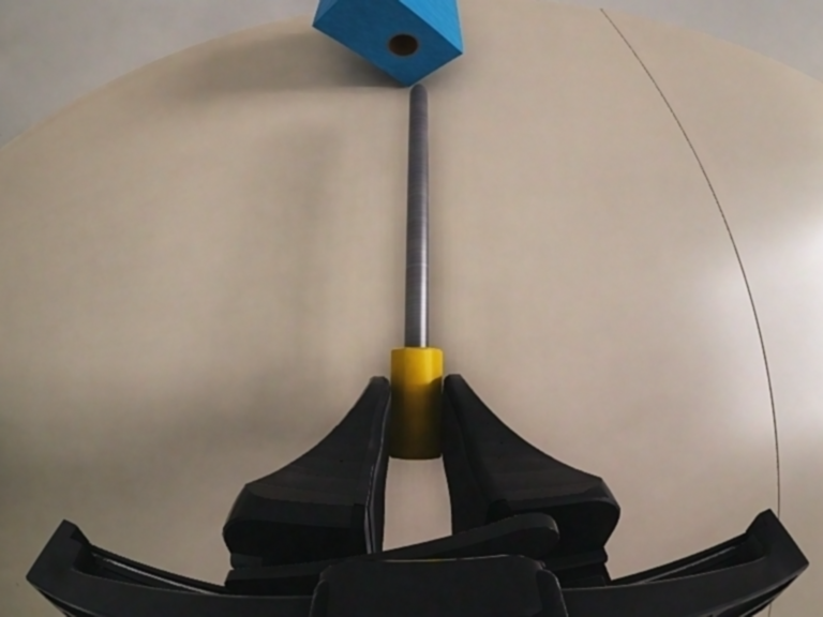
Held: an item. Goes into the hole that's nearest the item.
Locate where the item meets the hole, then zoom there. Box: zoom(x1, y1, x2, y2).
zoom(330, 30, 490, 190)
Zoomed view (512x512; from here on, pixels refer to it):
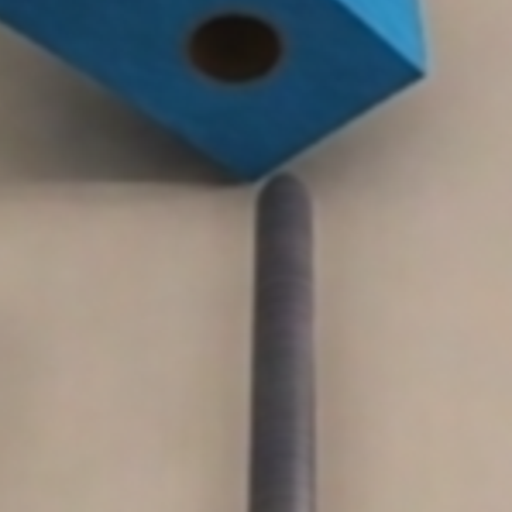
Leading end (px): (284, 184)
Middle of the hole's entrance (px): (234, 49)
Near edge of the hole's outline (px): (234, 14)
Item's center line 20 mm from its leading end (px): (284, 287)
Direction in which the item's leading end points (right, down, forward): [0.01, -0.97, 0.23]
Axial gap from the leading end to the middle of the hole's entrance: 27.2 mm
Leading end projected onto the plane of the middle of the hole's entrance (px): (282, 66)
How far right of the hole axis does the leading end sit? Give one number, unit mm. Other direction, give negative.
7.1
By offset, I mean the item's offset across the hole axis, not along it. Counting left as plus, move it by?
7.1 mm
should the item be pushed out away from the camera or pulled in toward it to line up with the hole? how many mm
pulled in toward the camera, 3.5 mm
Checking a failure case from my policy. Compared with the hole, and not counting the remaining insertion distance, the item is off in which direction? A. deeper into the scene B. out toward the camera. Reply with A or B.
A
